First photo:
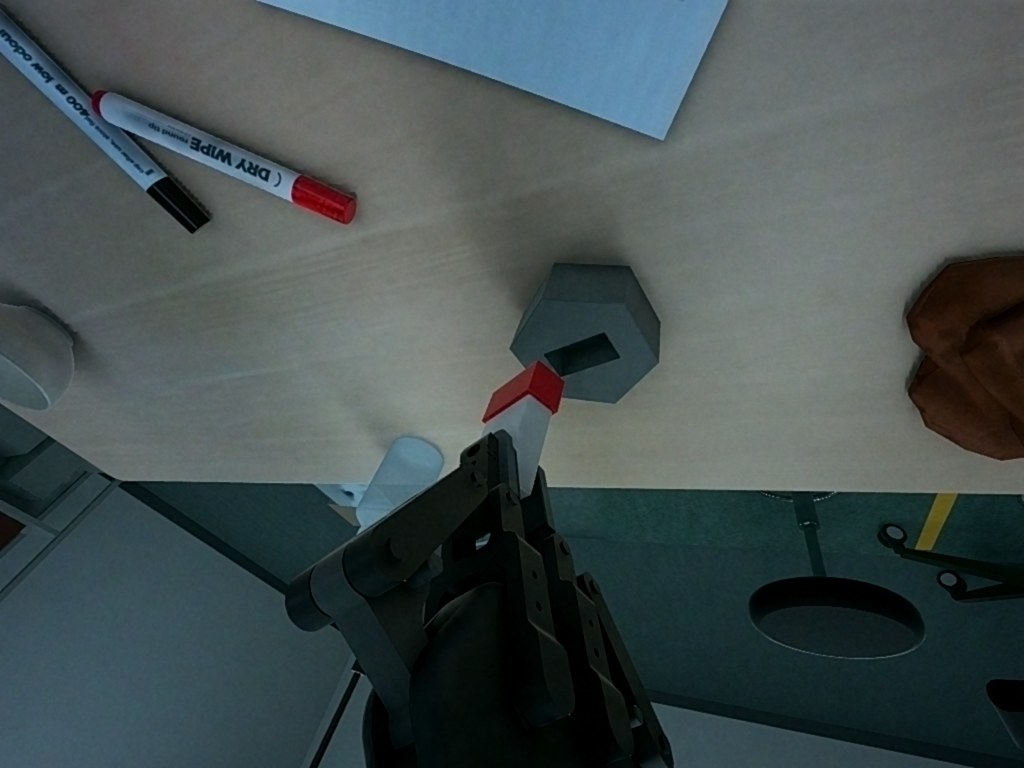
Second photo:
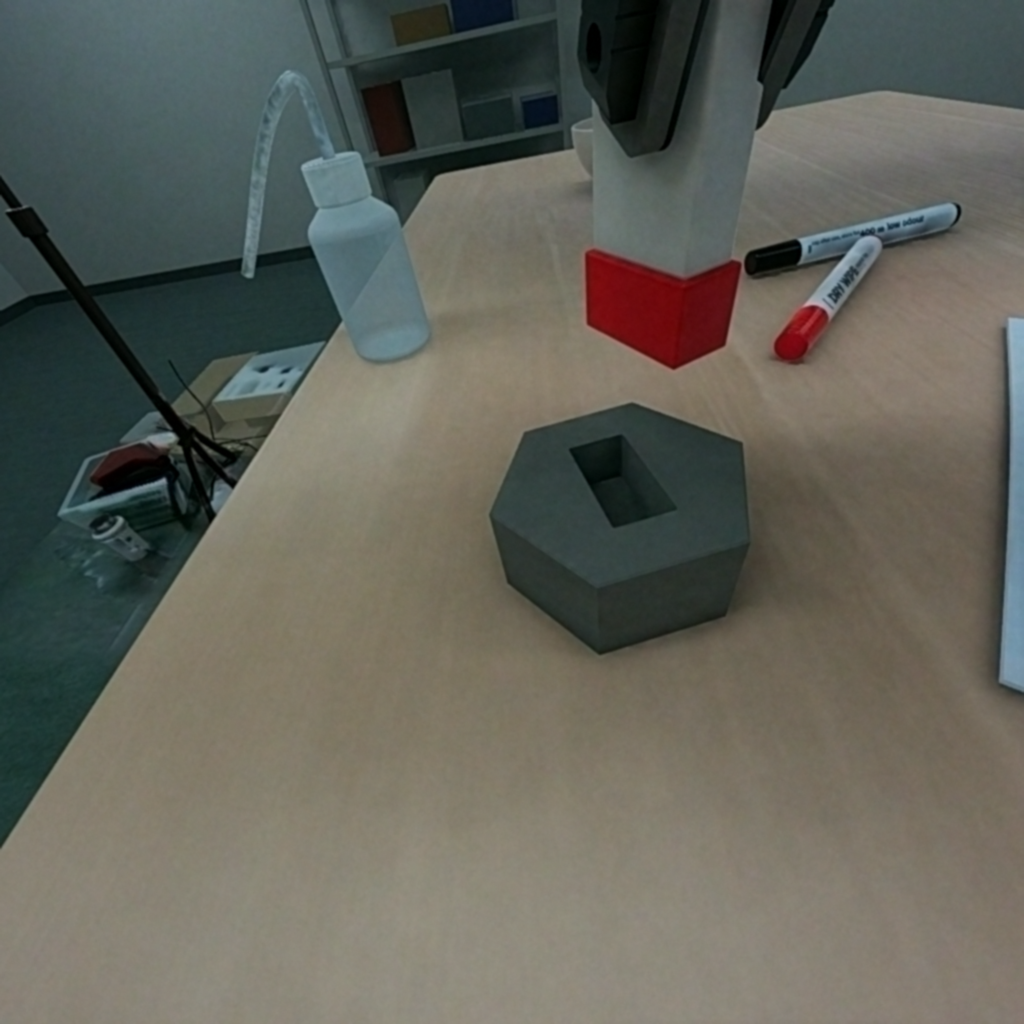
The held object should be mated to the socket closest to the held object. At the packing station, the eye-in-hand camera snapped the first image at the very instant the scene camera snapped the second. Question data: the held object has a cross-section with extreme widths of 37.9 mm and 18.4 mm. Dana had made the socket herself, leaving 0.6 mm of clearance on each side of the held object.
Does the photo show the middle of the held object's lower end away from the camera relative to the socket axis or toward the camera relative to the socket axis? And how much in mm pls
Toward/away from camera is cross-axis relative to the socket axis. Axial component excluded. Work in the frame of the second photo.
21.7 mm away

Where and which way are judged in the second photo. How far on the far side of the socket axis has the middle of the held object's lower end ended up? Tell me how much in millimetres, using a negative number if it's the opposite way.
21.7

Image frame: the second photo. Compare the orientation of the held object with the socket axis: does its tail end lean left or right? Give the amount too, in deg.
1 deg right

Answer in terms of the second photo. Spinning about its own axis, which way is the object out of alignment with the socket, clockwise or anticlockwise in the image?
It's out anticlockwise.

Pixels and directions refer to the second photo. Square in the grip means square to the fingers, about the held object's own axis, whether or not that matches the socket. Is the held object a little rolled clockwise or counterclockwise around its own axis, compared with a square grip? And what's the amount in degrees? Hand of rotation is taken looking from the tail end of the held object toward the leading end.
12 deg counterclockwise
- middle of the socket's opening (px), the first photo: (581, 356)
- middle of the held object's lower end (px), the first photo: (527, 387)
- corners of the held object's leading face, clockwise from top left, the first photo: (492, 392), (538, 358), (566, 381), (518, 412)
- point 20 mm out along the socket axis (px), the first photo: (575, 380)
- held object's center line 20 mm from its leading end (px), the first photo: (518, 415)
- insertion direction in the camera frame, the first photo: [0.25, -0.69, 0.68]
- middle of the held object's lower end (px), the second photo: (650, 335)
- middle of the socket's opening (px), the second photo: (618, 476)
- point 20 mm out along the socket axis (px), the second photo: (619, 423)
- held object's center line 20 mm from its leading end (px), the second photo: (656, 259)
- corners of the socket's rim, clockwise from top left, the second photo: (567, 448), (622, 433), (678, 509), (613, 528)
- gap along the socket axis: 34.7 mm
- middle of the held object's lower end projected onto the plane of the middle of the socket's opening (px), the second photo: (644, 434)
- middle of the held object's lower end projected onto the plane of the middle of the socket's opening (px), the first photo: (541, 344)
